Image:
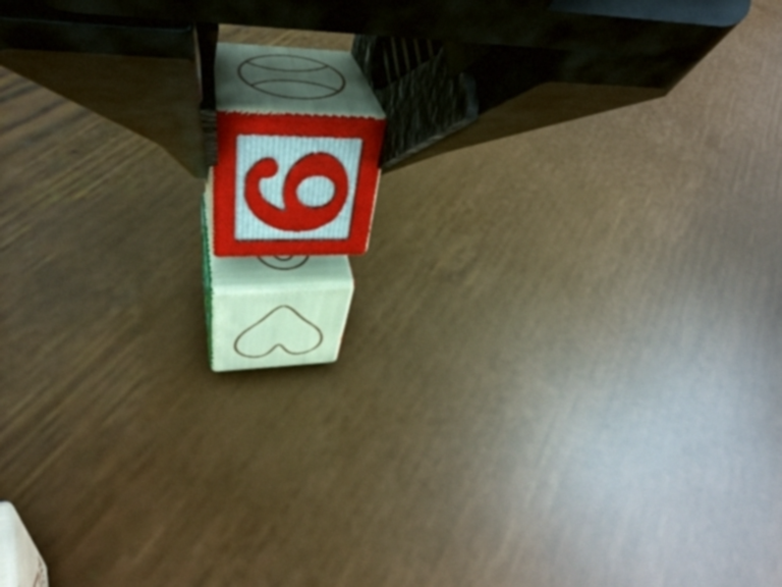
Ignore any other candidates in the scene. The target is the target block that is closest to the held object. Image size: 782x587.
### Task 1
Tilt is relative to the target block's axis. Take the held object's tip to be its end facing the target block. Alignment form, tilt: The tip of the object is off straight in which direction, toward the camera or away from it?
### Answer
The tip is off straight by 10° toward the camera.

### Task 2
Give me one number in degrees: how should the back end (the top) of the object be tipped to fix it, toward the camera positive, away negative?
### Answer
+10°

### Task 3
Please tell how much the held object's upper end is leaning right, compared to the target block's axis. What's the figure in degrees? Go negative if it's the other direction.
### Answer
-1

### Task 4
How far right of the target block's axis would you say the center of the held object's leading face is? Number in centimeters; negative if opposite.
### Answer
+0.07

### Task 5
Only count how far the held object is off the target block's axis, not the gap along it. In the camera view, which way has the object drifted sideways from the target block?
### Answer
To the right

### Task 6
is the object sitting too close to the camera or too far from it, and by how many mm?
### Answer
too close to the camera, 1.6 mm

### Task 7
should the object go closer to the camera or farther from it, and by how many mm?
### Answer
farther from the camera, 1.6 mm

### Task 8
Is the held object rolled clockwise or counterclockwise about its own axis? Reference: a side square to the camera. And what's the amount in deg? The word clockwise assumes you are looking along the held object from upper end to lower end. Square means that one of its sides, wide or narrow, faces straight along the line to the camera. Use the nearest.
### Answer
Counterclockwise, 9°

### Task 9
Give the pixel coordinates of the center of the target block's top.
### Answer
(276, 234)

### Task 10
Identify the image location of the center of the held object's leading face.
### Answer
(282, 215)

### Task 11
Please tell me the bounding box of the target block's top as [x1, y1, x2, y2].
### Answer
[201, 187, 356, 291]

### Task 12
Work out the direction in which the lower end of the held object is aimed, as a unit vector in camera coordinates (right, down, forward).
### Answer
[-0.16, 0.77, 0.62]

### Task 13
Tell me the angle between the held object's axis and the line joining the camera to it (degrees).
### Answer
57°

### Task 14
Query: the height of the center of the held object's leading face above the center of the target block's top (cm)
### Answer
0.74 cm

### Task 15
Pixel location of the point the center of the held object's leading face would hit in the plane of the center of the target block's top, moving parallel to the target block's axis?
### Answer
(279, 240)

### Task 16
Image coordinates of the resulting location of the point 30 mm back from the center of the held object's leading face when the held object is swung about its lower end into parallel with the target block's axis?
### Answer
(295, 92)
